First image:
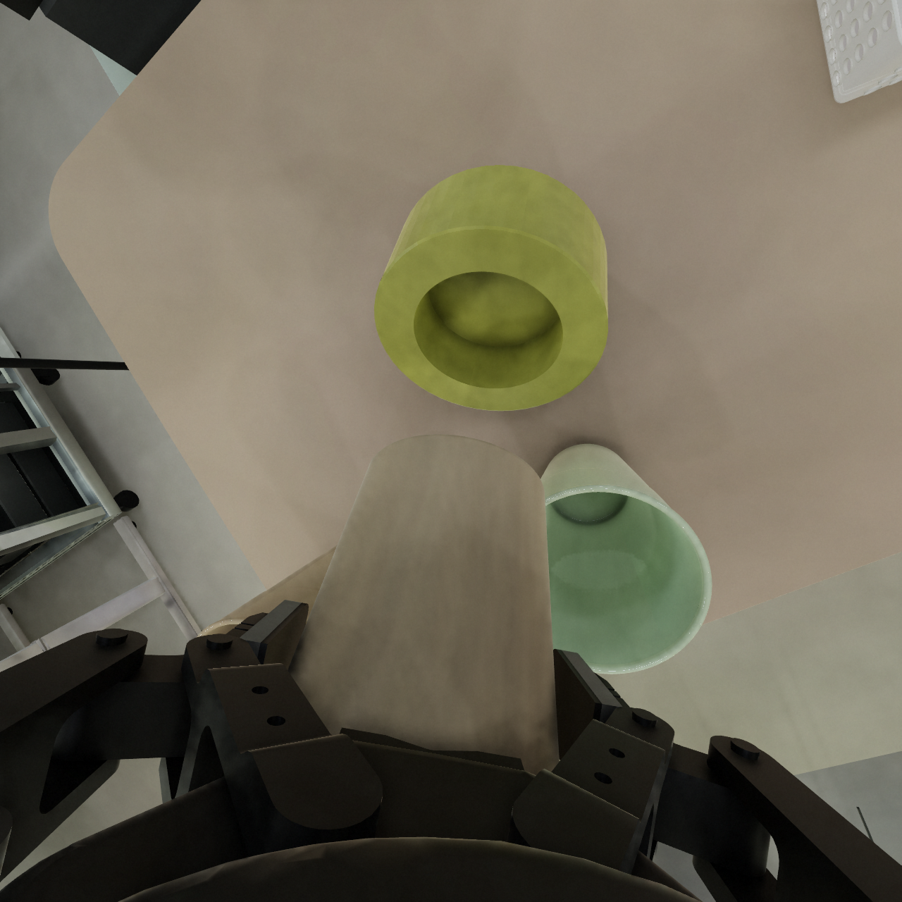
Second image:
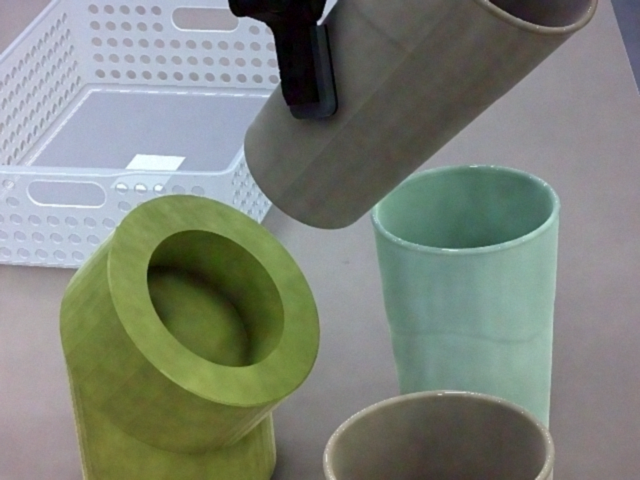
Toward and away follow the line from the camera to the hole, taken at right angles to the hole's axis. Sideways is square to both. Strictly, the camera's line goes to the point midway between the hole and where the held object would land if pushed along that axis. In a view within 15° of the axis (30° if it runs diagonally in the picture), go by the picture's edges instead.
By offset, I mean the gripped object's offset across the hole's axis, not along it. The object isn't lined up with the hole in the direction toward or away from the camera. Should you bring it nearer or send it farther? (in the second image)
Nearer
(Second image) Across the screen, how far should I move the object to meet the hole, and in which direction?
12.0 mm to the right
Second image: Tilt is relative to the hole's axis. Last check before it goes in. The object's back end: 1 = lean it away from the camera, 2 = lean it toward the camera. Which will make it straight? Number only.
2
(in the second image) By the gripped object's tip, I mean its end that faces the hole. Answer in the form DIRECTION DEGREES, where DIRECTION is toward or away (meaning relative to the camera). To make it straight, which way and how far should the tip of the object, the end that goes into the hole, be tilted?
away 2
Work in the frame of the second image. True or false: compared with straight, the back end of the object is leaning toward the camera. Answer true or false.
false
